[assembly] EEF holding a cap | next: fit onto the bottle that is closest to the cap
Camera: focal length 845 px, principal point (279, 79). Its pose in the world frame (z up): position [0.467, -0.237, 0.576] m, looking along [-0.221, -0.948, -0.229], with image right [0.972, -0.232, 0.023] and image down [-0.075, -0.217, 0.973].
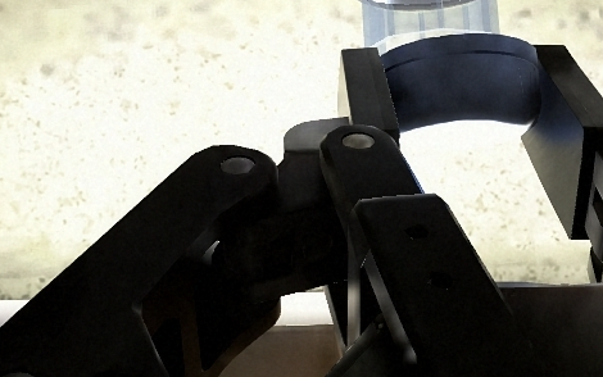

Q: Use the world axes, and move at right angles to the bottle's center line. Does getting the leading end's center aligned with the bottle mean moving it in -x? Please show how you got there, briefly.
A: Move right ≈ -3.6 mm, along [1.00, -0.03, 0.00]
Move away from the camera ≈ 0.2 mm, along [-0.03, -1.00, 0.00]
x: -3.6 × 1.0 + 0.2 × -0.03 = -3.6 mm
=> yes

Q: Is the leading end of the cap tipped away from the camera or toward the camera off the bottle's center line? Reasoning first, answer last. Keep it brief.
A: Leading end at (452, 61)
10 mm back along its center line: (457, 110)
If it were straight, that would be at (455, 110)
The difference has a component of 0.7 px toward the camera
At about 0.95 px/mm, that's 0.7 / 0.95 = 0.7 mm
Its rear end leans asin(0.7 / 10) = 4° that way, so its leading end points away from the camera
=> away

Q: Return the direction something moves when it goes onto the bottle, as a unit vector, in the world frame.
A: [0.00, 0.00, -1.00]

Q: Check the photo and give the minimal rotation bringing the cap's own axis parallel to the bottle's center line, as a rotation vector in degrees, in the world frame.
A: [4, -2, 0]

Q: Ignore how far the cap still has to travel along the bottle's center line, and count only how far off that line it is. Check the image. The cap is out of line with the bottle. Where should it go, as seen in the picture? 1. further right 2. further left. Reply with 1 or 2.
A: 2

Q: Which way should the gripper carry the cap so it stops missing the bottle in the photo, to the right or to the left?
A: It should carry it to the left.

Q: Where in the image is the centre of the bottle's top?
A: (432, 47)

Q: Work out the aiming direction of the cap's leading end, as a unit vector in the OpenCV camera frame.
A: [-0.03, -0.95, 0.30]

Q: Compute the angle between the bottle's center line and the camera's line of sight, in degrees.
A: 75 degrees

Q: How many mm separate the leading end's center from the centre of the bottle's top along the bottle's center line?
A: 3.1 mm

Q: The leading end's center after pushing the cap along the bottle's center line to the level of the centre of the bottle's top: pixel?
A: (451, 46)

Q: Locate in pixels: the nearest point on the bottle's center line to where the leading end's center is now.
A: (433, 62)
